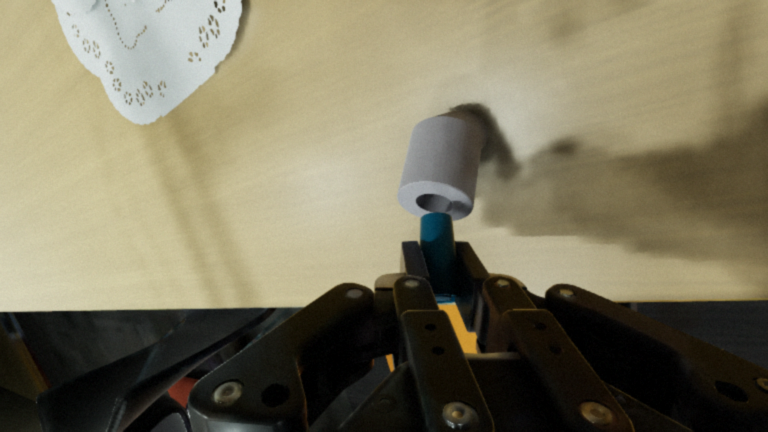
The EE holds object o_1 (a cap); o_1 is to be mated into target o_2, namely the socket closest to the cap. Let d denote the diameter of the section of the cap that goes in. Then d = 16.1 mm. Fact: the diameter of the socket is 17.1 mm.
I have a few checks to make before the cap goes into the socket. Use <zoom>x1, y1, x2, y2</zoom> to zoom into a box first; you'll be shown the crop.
<zoom>340, 130, 510, 300</zoom>
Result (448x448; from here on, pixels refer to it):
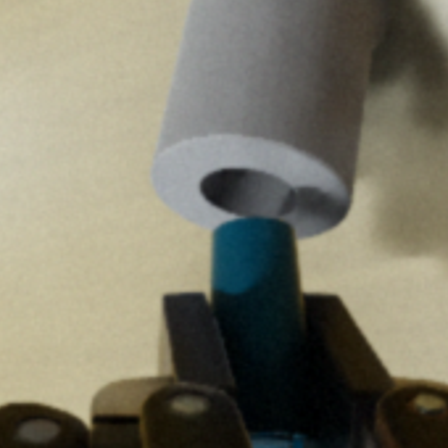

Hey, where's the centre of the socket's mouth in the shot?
(248,194)

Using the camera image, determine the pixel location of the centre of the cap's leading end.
(253,232)

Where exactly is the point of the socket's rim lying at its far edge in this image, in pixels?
(244,217)

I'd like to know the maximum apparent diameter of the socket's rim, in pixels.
100

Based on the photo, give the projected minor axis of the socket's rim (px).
48

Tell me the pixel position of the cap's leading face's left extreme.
(211,232)

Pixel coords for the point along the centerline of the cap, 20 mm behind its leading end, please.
(257,349)

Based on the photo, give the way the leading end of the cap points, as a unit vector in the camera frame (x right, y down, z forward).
[0.02, -0.92, 0.40]

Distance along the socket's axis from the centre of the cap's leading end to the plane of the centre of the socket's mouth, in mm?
9.2 mm

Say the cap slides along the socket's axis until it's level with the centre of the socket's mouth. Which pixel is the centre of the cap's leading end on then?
(261,185)

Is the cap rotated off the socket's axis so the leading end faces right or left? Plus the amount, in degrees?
11.2° left

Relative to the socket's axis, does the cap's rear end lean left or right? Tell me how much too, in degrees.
11.2° right

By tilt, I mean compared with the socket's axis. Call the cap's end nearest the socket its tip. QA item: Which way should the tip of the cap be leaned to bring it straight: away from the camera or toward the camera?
The tip should be leaned 3.5° away from the camera.

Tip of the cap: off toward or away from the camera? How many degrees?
Toward, 3.5°

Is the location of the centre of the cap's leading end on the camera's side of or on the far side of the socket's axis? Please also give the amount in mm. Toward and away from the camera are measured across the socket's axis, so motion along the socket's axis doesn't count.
3.9 mm to the camera's side

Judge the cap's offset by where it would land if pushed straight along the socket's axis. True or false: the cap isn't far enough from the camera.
True

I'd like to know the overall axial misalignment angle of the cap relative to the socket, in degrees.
11.7
